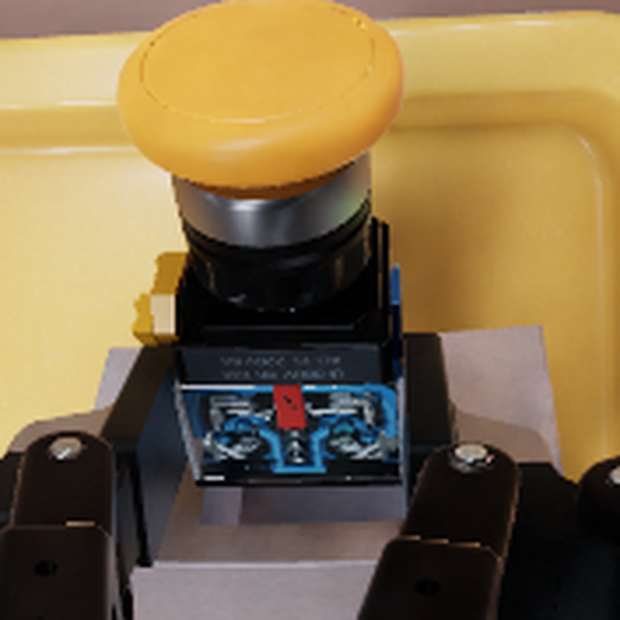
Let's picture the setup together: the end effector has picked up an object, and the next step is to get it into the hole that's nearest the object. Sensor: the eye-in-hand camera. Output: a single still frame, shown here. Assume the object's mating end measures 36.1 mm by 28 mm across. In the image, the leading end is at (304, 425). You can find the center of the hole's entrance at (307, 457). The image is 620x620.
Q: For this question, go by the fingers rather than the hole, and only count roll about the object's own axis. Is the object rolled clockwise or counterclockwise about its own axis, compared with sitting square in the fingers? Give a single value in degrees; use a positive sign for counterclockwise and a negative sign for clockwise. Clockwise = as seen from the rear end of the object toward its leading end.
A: 1
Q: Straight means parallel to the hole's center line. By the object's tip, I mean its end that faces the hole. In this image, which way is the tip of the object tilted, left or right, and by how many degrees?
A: Left, 4 degrees
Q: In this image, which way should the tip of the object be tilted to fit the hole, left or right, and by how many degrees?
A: Right, 4 degrees
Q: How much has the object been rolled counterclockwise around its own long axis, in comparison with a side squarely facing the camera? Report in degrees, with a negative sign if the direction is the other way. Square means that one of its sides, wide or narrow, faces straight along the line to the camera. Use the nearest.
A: -9
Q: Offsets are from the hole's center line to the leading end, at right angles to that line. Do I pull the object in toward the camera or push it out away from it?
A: Push it out away from the camera, 5 mm.
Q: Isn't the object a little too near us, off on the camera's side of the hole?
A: Yes
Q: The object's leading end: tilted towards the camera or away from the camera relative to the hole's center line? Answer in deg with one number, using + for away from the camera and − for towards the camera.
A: 0
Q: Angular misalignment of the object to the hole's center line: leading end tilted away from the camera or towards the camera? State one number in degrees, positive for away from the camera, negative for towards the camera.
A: 0
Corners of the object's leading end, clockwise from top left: (213, 368), (404, 365), (407, 485), (196, 487)
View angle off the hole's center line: 37°
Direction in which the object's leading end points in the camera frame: [0.05, 0.85, 0.52]
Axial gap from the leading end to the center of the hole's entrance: 16 mm
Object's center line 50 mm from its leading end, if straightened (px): (253, 218)
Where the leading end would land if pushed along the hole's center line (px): (317, 474)
